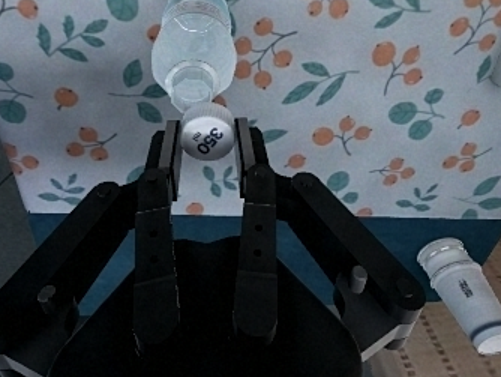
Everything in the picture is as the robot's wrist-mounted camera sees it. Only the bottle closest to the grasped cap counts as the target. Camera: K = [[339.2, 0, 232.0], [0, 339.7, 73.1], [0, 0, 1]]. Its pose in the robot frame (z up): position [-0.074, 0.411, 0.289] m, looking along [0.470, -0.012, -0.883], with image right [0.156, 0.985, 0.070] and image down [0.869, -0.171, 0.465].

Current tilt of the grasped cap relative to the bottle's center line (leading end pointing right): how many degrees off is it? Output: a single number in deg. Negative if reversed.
3

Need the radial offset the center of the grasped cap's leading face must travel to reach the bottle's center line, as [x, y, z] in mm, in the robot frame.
[-14.8, -6.6, 0.0]

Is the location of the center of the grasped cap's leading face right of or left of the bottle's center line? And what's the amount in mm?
9.7 mm right

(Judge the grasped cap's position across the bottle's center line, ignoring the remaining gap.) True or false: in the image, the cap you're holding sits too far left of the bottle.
False

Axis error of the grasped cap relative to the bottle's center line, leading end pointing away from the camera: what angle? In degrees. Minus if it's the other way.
0

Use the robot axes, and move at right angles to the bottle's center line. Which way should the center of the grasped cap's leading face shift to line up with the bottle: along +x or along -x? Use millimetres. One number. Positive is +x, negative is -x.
-14.8

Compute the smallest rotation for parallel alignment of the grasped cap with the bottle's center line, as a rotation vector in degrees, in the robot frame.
[-3, 1, 0]

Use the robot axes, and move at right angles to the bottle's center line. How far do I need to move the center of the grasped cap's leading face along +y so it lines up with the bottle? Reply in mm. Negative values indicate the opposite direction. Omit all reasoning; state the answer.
-6.6

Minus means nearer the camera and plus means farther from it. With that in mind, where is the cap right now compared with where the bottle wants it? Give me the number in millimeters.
+13.0 mm

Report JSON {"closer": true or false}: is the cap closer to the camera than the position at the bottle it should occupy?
{"closer": false}

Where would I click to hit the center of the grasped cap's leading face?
[208, 124]

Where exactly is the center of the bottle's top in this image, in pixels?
[191, 97]

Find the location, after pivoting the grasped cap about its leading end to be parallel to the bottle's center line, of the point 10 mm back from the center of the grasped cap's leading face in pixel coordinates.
[208, 135]

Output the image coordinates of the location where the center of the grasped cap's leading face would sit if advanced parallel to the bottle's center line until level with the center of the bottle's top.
[208, 116]

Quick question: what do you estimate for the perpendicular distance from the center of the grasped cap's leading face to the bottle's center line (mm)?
16.2
